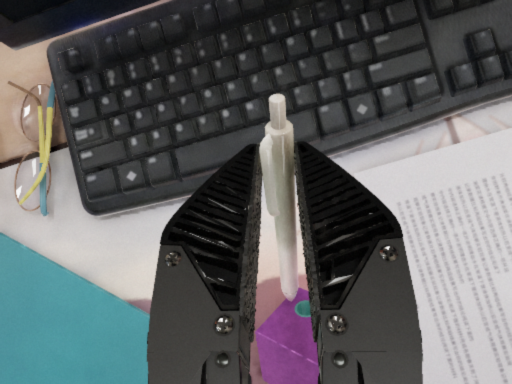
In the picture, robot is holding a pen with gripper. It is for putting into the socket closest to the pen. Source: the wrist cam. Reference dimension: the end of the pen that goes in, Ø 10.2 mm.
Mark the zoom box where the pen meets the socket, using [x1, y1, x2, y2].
[240, 230, 340, 330]
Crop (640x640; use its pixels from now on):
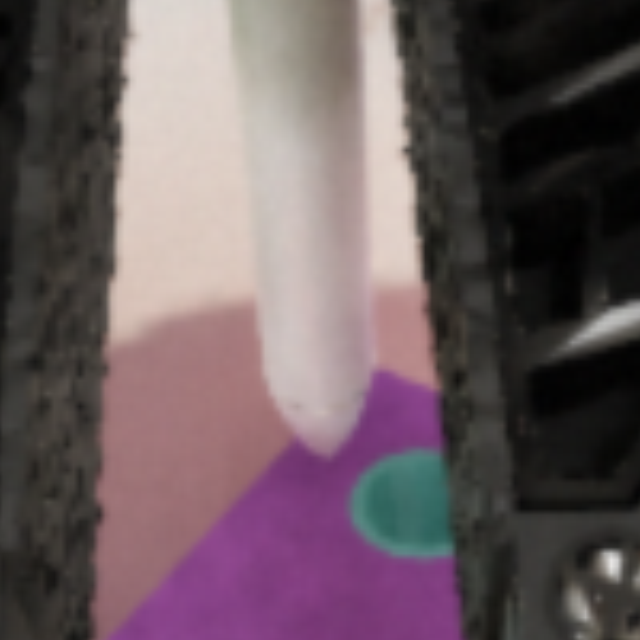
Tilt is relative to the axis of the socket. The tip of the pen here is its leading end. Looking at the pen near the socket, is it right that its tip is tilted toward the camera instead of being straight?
No
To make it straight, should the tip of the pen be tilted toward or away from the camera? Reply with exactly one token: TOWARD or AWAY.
TOWARD
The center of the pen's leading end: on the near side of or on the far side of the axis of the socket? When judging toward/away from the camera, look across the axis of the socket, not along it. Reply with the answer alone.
Far side
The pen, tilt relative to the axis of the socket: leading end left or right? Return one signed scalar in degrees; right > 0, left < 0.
-1
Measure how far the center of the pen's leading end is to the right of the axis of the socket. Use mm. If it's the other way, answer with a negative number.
-9.0
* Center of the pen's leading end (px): (324, 450)
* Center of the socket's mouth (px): (423, 502)
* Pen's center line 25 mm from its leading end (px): (314, 320)
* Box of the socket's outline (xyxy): [363, 460, 484, 547]
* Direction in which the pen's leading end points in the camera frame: [0.10, 0.68, 0.73]
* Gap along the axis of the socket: 5.4 mm
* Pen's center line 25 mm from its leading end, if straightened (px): (304, 242)
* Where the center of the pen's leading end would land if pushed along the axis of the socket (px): (328, 492)
